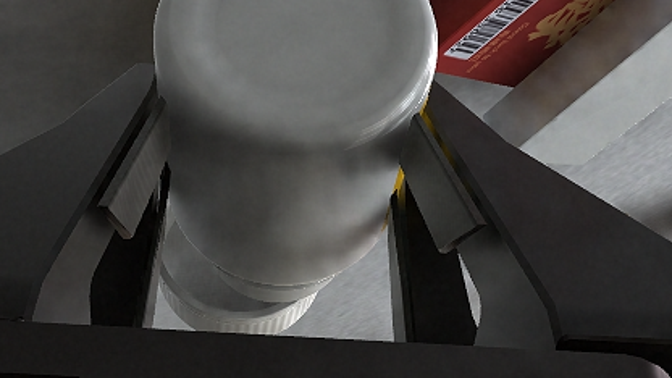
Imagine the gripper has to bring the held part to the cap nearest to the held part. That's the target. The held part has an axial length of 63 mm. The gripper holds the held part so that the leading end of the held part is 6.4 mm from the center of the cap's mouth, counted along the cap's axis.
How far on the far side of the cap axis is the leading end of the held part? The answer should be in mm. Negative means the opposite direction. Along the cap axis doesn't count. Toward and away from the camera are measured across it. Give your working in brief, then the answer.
Leading end at (276, 234), cap at (241, 232)
Gap along the axis ≈ 6.4 mm
Pushed straight in, it lands at (274, 249)
Its miss has a component of 14.6 px to the near side
Scale that way ≈ 5.17 px/mm
Offset = 14.6 / 5.17 = 2.8 mm
Final answer: -2.8
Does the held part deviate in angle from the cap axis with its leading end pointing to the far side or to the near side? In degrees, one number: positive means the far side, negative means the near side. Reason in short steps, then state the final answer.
If it were straight, the held part would be seen about 24° from end-on
It's seen about 25° from end-on
Its rear end leans 25 - 24 = 1° to the far side, so its leading end points to the near side
Final answer: -1
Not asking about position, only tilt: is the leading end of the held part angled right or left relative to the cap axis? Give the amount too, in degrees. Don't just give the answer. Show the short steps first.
Leading end at (276, 234)
50 mm back along its center line: (292, 76)
If it were straight, that would be at (293, 80)
The difference has a component of 1.7 px left
At about 7.42 px/mm, that's 1.7 / 7.42 = 0.2 mm
Its rear end leans asin(0.2 / 50) = 0° that way
Final answer: 0°
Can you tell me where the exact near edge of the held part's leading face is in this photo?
(271, 302)
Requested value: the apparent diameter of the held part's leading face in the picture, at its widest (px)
143
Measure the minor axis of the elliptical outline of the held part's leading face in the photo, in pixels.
130
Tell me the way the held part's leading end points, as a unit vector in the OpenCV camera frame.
[-0.04, 0.54, 0.84]
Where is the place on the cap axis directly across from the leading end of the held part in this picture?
(241, 217)
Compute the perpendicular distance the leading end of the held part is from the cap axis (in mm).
6.9
